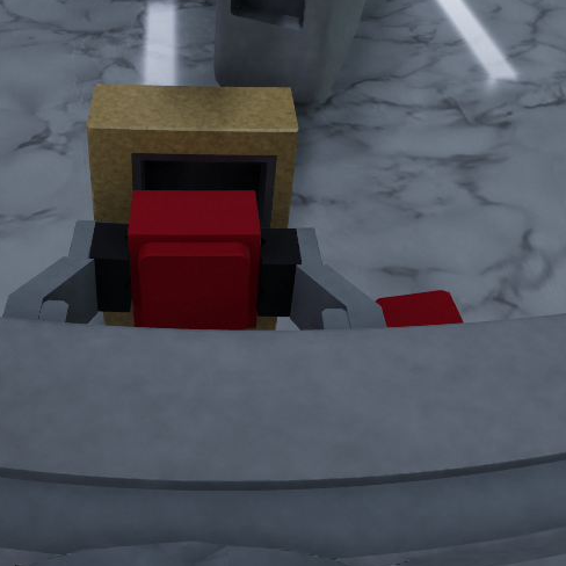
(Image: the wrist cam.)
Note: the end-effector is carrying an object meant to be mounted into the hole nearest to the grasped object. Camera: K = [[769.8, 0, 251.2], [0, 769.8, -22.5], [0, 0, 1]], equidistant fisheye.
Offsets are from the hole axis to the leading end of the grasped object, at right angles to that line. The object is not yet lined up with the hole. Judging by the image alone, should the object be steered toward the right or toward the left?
Toward the right

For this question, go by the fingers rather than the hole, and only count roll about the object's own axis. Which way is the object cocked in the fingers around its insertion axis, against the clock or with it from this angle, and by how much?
Against the clock, 2°

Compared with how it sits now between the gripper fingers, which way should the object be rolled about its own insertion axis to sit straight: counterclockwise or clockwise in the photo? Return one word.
clockwise

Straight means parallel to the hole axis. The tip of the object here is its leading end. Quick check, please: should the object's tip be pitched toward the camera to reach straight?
Yes
